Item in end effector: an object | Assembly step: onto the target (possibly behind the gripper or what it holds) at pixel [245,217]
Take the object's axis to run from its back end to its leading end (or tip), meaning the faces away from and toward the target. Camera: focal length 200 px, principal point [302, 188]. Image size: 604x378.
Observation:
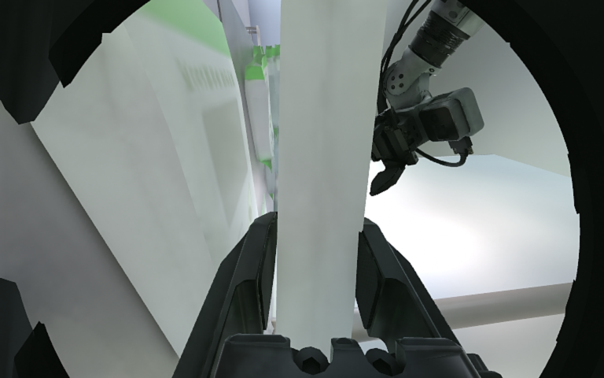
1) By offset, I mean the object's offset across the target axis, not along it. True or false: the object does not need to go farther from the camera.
False

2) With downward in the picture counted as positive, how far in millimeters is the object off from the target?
-11.4 mm

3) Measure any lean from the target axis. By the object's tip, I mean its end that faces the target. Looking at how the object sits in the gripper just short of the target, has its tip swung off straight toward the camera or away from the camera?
Its tip has swung 4° away from the camera.

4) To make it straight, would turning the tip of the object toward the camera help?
Yes

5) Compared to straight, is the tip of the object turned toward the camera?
No

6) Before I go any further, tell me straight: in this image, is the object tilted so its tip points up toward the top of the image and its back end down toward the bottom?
Yes

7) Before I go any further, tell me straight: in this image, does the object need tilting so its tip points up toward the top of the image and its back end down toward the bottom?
No
